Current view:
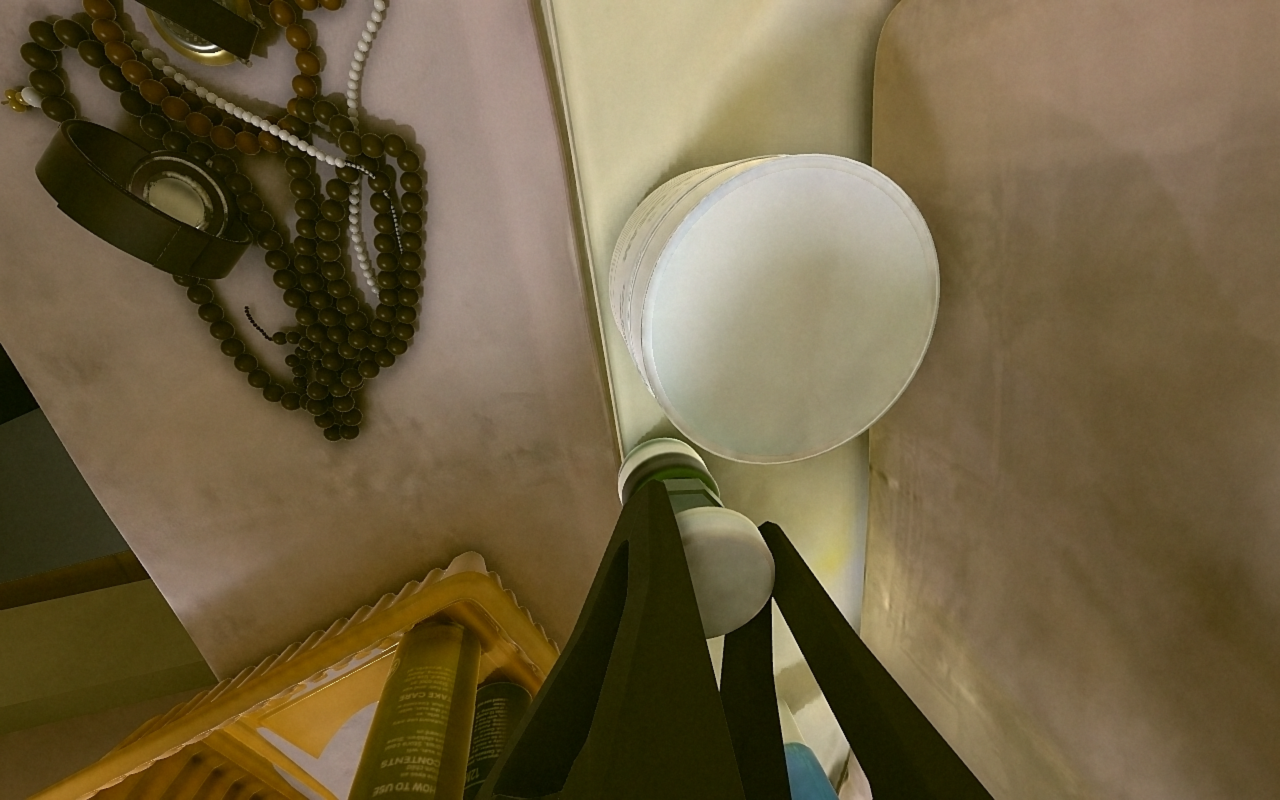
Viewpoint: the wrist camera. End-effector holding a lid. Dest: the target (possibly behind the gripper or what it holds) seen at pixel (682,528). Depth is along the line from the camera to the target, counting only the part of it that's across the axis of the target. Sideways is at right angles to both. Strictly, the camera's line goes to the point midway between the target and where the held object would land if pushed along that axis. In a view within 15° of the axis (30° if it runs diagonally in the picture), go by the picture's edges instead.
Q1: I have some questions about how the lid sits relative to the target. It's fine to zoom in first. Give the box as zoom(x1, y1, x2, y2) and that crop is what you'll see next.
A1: zoom(530, 390, 820, 680)
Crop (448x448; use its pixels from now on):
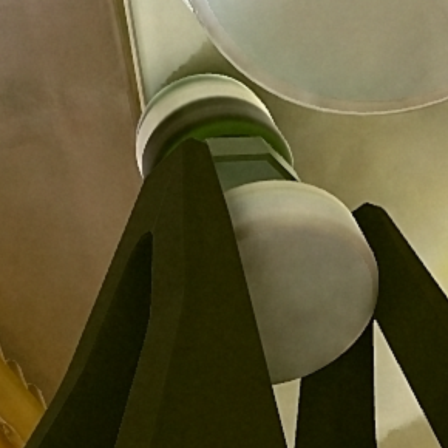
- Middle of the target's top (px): (235, 214)
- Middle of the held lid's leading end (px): (259, 266)
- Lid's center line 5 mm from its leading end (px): (268, 289)
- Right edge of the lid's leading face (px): (357, 226)
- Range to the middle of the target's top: 15.5 cm
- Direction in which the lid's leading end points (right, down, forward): [-0.16, -0.41, 0.90]
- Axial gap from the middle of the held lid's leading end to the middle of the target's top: 23.5 mm
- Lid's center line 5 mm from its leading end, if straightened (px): (269, 288)
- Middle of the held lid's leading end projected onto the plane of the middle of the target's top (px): (223, 181)
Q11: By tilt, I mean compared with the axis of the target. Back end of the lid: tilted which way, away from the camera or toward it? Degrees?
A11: Away from the camera, 2°
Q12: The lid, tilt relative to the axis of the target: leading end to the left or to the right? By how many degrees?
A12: Right, 2°
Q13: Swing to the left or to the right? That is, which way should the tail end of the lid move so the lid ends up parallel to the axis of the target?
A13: Right
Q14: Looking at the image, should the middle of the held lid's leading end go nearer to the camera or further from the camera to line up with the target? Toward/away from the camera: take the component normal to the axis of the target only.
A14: Further
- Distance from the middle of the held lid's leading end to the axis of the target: 7.8 mm
